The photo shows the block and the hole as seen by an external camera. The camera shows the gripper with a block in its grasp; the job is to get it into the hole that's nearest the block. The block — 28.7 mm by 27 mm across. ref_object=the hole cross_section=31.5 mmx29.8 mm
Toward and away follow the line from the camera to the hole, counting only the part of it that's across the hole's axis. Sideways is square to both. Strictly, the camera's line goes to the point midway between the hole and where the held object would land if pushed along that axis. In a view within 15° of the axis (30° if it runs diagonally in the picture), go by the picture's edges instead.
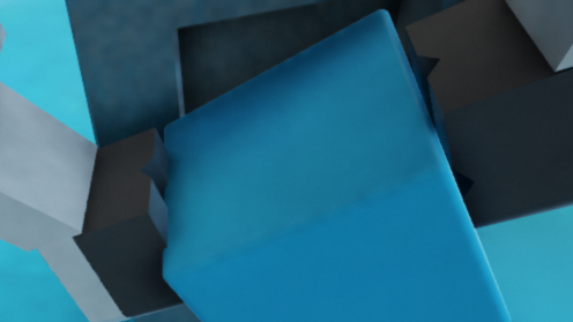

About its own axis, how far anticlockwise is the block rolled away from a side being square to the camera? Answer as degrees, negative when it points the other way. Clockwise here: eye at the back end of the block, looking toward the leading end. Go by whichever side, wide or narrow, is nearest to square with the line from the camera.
+13
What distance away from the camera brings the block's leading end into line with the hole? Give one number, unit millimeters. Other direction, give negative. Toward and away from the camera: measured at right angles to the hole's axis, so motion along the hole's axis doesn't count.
-1.9
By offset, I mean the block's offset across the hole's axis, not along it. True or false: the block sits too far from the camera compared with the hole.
True
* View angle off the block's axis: 38 degrees
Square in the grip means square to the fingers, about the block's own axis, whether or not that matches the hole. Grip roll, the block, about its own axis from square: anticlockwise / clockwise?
Anticlockwise
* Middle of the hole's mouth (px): (295, 108)
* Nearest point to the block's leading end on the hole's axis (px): (300, 133)
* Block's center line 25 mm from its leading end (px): (330, 278)
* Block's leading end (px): (304, 144)
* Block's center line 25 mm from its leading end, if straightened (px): (329, 281)
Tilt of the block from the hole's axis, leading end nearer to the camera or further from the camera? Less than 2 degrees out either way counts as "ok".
ok
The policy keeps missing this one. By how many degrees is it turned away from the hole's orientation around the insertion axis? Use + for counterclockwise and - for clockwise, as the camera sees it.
25°
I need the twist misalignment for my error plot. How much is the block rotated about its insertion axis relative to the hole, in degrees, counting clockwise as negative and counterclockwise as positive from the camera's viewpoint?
25°
